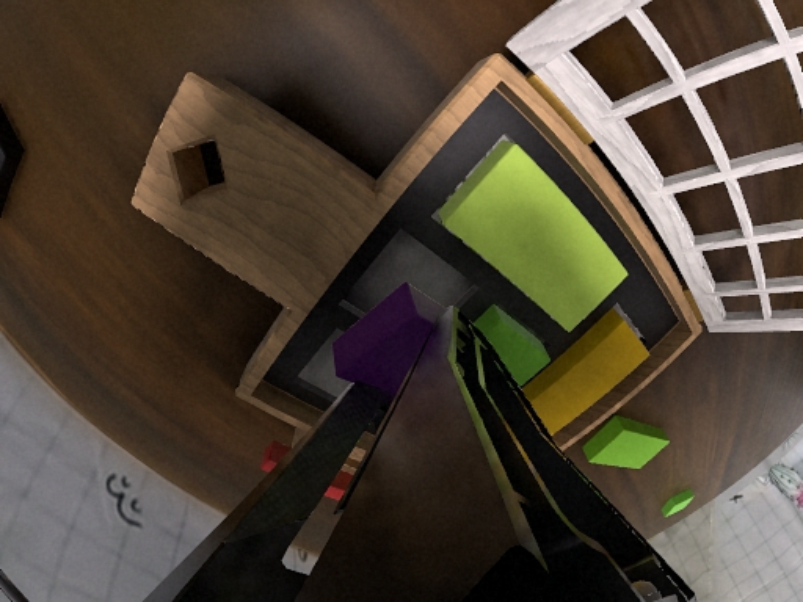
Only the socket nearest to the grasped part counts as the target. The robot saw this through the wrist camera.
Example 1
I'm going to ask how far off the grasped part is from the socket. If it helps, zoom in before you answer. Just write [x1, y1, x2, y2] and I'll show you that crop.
[230, 150, 490, 410]
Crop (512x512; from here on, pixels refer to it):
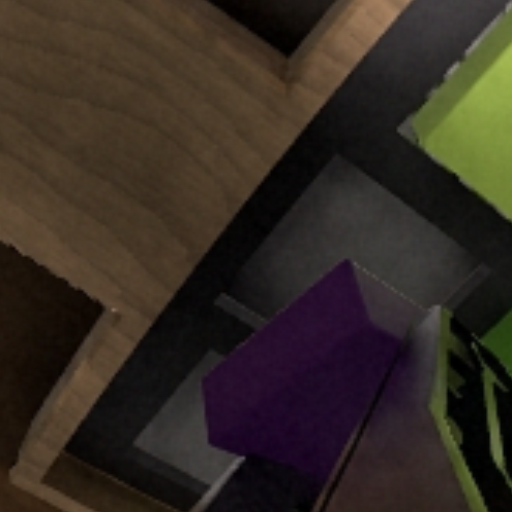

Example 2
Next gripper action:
Swing the grasped part's rear end 9° to the left and 16° nearer to the camera, pivoting on its leading end. Twist it 7° anticlockwise, as seen from its rear end. Shift the grasped part 2.8 mm to the right and 4.1 mm nearer to the camera. Then push it straight in.

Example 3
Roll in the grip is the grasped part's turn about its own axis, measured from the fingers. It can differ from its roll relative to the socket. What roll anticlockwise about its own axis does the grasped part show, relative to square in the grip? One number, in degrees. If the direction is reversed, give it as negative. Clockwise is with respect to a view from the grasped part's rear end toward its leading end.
0

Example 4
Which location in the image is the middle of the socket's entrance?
x=353, y=286

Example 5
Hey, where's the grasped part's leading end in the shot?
x=339, y=358

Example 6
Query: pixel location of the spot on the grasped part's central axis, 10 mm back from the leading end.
x=355, y=417

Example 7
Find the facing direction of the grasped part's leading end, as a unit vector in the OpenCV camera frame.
[-0.21, -0.71, 0.68]

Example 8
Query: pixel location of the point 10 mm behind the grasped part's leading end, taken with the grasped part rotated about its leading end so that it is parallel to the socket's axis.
x=342, y=404

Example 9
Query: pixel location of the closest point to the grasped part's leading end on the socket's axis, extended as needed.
x=357, y=331

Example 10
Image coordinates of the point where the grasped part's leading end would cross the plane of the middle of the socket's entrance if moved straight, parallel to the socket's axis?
x=336, y=311
